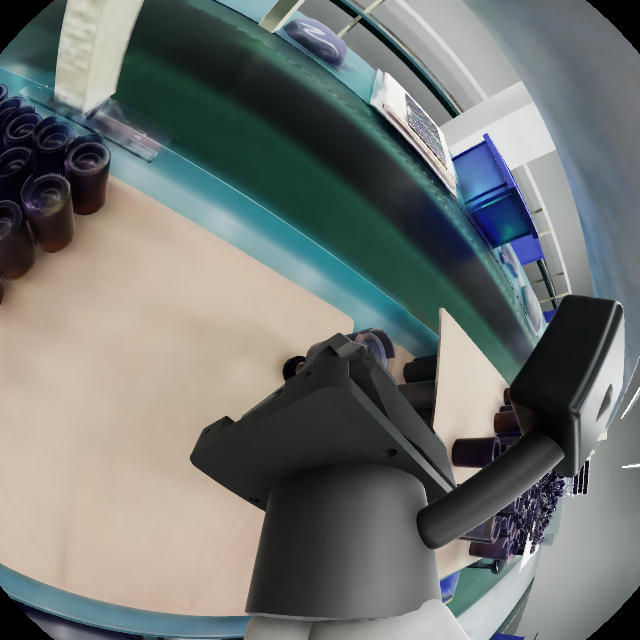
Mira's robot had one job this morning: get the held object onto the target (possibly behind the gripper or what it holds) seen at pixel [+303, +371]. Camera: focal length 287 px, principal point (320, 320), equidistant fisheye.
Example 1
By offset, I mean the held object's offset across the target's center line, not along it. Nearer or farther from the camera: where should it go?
farther
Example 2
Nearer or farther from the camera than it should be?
nearer
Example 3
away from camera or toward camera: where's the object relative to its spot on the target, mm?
toward camera, 3 mm
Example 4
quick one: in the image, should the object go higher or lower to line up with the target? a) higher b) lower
b
